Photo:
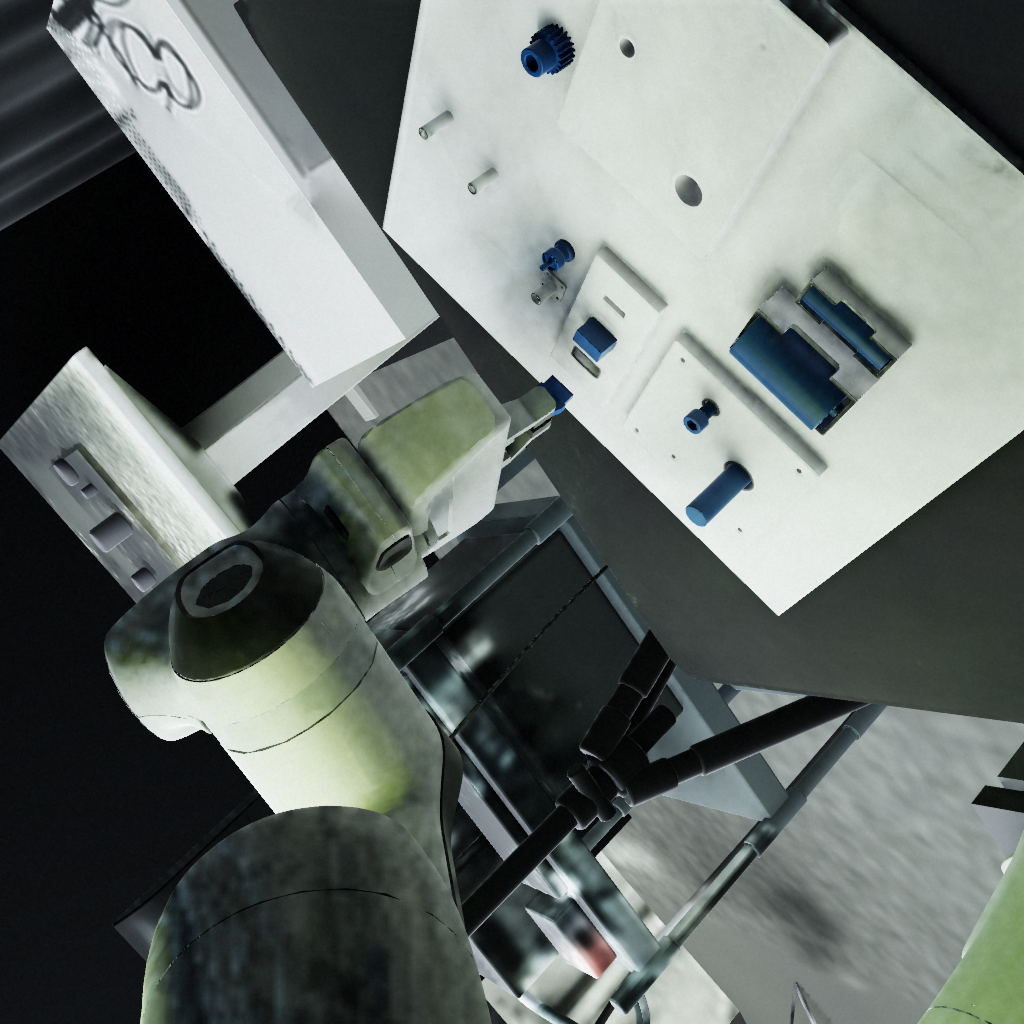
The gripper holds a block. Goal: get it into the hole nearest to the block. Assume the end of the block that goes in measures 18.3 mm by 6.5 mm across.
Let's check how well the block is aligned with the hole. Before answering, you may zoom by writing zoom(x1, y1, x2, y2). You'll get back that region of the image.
zoom(520, 320, 620, 420)
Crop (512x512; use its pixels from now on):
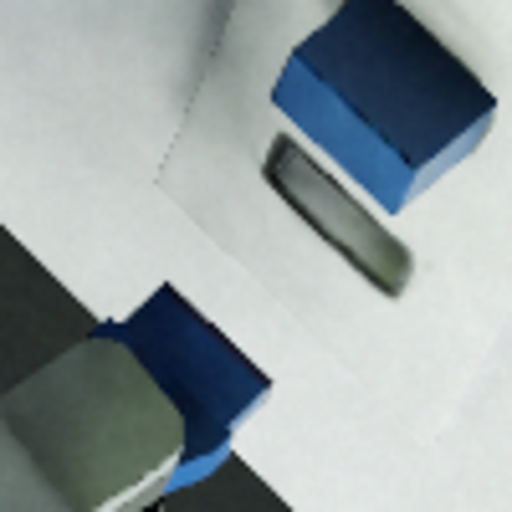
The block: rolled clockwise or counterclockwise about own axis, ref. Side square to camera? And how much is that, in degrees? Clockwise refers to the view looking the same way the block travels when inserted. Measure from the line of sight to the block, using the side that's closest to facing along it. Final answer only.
Counterclockwise, 10°
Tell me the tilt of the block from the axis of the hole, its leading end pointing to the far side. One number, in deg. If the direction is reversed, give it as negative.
-11
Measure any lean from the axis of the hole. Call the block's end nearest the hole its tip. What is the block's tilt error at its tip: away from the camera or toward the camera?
The tip is off by 11° toward the camera.
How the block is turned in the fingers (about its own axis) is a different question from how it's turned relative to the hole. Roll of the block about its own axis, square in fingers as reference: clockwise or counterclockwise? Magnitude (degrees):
0°
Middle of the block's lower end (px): [217, 339]
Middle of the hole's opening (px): [337, 217]
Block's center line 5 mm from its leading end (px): [189, 366]
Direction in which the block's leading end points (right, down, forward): [0.70, -0.68, 0.21]
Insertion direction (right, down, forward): [0.69, -0.60, 0.40]
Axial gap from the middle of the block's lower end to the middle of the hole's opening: 23.0 mm
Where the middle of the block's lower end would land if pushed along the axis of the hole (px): [344, 233]
